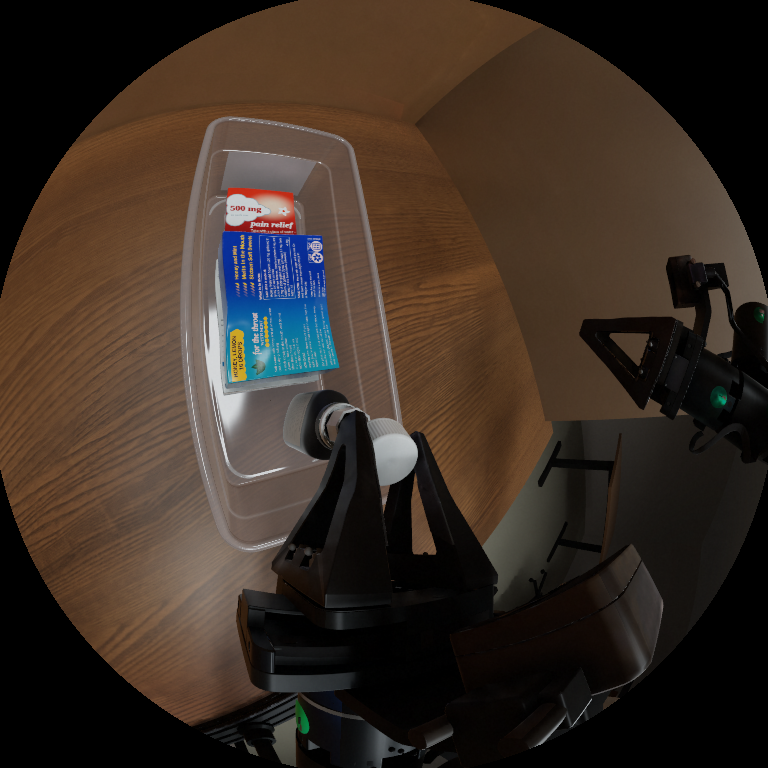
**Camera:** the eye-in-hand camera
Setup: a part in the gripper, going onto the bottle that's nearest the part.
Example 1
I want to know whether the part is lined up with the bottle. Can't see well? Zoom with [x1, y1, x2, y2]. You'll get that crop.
[320, 370, 440, 490]
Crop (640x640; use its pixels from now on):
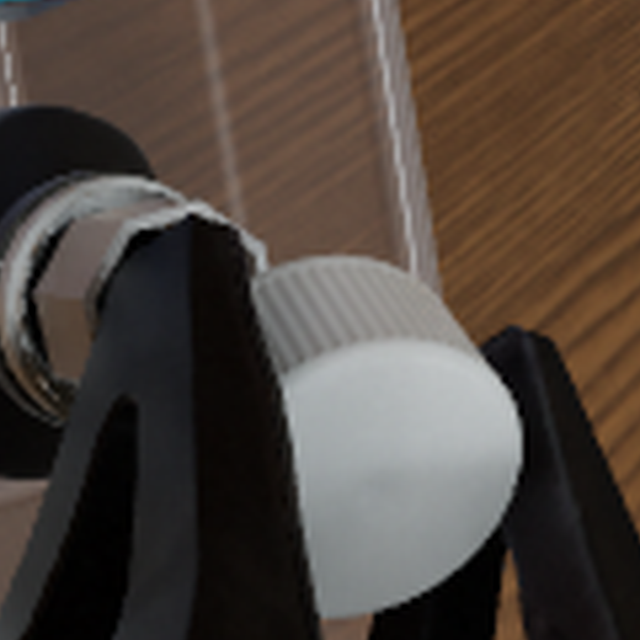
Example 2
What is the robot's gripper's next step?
Swing the part's rear end 26 deg up in the image and 10 deg away from the camera, pivoting on its leading end. Move the part 6.1 mm up in the image and 1.7 mm towards the camera. Then slide it straight on.
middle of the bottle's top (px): x=185, y=314
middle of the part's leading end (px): x=313, y=396
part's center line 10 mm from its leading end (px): x=347, y=454
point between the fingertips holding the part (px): x=354, y=317
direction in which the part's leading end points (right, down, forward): [-0.32, -0.32, 0.89]
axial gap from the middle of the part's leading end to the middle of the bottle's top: 23.5 mm
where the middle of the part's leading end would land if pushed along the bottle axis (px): x=189, y=372
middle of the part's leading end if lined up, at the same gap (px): x=308, y=330
